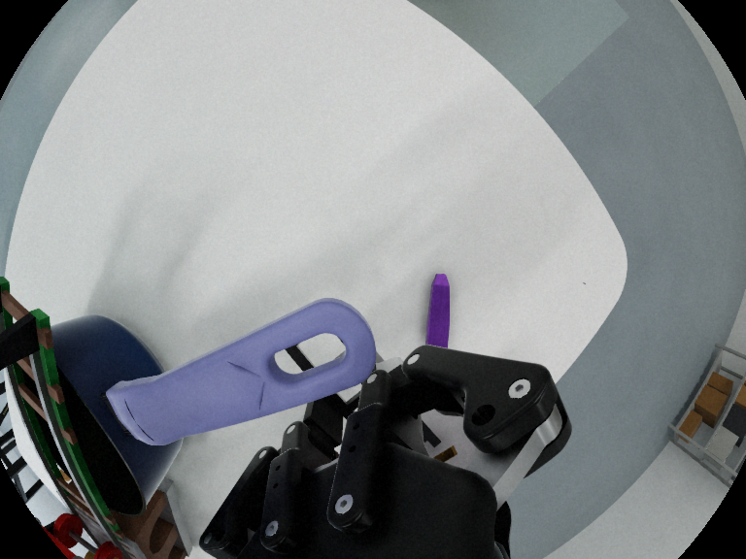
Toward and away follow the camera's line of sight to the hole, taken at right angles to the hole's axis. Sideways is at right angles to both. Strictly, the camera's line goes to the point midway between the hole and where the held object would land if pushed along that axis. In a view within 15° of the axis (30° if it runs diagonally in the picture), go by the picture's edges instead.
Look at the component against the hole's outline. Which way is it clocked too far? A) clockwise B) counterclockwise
B
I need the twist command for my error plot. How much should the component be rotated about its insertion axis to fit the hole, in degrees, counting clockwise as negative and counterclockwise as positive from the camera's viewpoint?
-15°
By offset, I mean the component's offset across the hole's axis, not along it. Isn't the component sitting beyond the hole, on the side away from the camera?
Yes
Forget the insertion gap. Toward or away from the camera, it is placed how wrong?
Too far away from the camera
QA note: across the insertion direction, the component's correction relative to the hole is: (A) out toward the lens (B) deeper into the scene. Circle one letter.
A
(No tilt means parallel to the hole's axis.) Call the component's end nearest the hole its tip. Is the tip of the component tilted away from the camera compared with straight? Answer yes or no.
no
